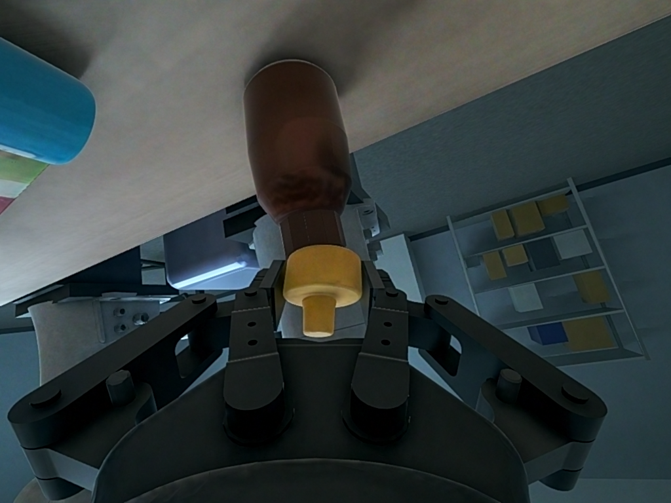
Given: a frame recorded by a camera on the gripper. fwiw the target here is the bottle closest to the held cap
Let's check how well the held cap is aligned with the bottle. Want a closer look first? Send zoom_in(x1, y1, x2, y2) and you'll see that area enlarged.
zoom_in(240, 190, 390, 340)
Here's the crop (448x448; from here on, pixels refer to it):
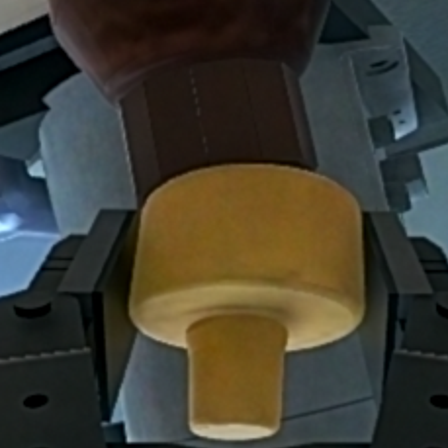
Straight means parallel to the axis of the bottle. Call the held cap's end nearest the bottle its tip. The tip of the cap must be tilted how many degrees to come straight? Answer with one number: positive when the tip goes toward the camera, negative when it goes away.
+14.4°
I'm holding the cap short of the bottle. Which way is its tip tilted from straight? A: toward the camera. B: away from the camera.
B
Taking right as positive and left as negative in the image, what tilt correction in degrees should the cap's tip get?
-11.3°
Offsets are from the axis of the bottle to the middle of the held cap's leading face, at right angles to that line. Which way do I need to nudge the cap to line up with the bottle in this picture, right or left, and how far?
Left, 3.7 mm
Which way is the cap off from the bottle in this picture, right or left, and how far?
Right, 3.7 mm
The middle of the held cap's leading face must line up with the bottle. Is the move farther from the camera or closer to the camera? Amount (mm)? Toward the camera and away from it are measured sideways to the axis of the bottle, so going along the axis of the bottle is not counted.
2.3 mm farther
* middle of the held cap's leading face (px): x=252, y=212
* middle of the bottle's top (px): x=226, y=187
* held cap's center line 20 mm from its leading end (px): x=251, y=316
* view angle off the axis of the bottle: 76.9 degrees
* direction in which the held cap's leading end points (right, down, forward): [-0.01, -0.89, 0.45]
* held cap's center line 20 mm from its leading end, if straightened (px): x=274, y=319
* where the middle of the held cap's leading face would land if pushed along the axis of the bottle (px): x=245, y=180
